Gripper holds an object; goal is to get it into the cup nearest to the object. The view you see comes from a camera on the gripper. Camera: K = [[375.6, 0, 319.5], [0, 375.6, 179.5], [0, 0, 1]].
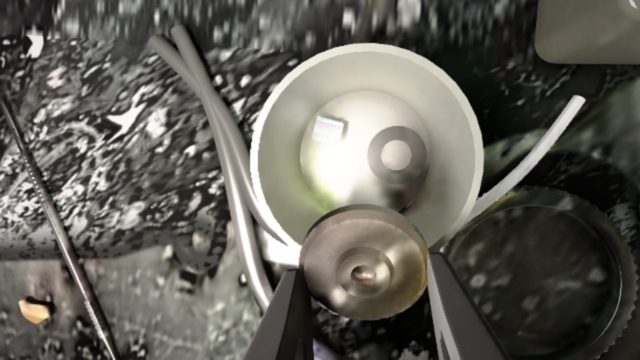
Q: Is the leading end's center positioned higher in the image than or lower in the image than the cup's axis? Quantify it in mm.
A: lower, 23.5 mm
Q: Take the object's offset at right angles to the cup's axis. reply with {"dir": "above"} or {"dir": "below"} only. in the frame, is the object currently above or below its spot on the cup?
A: {"dir": "below"}
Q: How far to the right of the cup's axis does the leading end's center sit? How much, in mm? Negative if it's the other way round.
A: 0.5
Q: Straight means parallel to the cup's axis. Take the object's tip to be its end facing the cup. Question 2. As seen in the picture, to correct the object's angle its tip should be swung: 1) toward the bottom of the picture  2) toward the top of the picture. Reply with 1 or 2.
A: 1
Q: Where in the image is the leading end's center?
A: [363, 259]
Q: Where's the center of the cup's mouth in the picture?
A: [362, 162]
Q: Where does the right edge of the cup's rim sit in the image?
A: [475, 162]
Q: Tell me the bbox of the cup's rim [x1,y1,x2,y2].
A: [257, 51, 475, 267]
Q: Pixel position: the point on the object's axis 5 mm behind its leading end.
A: [363, 271]
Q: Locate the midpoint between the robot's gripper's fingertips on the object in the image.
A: [364, 273]
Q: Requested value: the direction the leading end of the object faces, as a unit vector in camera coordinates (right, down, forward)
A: [0.10, -0.37, 0.92]
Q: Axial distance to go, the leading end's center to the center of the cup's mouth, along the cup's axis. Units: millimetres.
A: Hard to tell when looking along the axis: probably 4 to 15 mm. A look from the side would settle it.
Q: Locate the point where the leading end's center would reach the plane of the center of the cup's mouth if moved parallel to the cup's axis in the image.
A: [363, 251]
